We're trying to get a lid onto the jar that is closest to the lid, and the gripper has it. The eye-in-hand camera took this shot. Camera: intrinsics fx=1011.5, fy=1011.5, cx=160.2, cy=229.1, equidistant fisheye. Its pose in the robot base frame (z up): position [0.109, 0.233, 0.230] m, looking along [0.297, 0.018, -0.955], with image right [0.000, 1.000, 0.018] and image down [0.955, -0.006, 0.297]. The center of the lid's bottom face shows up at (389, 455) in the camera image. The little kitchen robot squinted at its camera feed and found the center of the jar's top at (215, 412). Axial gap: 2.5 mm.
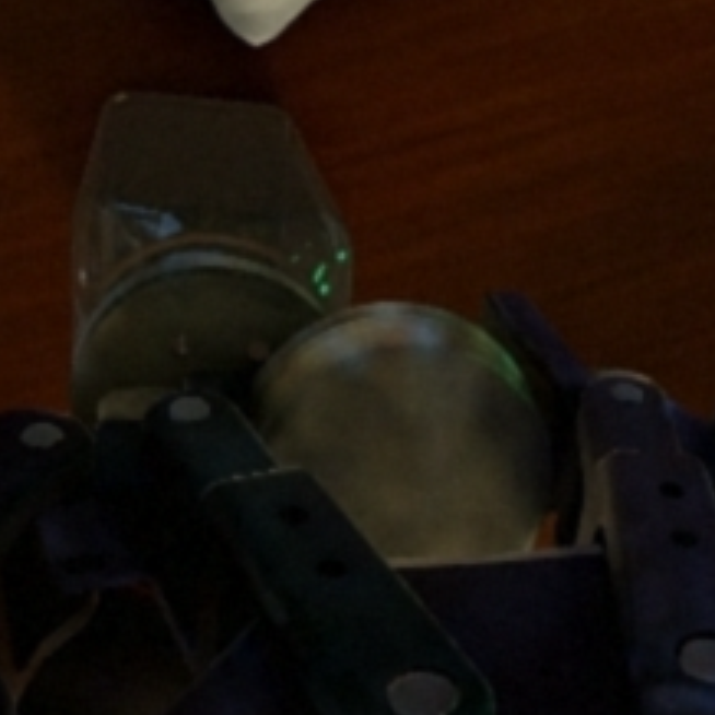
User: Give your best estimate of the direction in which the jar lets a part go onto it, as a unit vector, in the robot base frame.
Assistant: [0.00, 0.00, -1.00]

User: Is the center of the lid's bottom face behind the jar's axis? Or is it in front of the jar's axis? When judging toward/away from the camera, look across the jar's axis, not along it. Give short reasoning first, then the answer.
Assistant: Leading end at (389, 455), jar at (215, 412)
Gap along the axis ≈ 2.5 mm
Pushed straight on, it lands at (385, 447)
Its miss has a component of 84.0 px away from the viewer
Scale that way ≈ 6.03 px/mm
Offset = 84.0 / 6.03 = 13.9 mm
Answer: Behind

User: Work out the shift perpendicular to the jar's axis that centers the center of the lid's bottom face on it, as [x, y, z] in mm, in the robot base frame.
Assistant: [-6.5, -25.1, 0.0]

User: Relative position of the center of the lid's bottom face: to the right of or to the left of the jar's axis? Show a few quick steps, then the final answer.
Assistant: Leading end at (389, 455), jar at (215, 412)
Gap along the axis ≈ 2.5 mm
Pushed straight on, it lands at (385, 447)
Its miss has a component of 153.3 px to the right
Scale that way ≈ 7.02 px/mm
Offset = 153.3 / 7.02 = 21.8 mm
Answer: Right

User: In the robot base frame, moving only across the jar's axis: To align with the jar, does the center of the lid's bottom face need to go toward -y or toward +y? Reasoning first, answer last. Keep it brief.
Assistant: Move to the right ≈ -21.8 mm, along [-0.31, 0.95, 0.00]
Move away from the viewer ≈ -13.9 mm, along [0.95, 0.31, 0.00]
y: -21.8 × 0.95 + -13.9 × 0.31 = -25.0 mm
Answer: -y

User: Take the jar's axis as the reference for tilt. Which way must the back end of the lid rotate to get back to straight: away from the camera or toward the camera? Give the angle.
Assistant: Away from the camera, 2°

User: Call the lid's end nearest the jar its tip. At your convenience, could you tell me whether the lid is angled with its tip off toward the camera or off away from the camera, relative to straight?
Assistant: Away

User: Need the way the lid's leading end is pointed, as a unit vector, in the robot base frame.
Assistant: [0.03, 0.01, -1.00]
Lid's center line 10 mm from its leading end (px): (404, 490)
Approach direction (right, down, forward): [-0.02, -0.30, 0.95]
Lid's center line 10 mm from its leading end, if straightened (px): (405, 492)
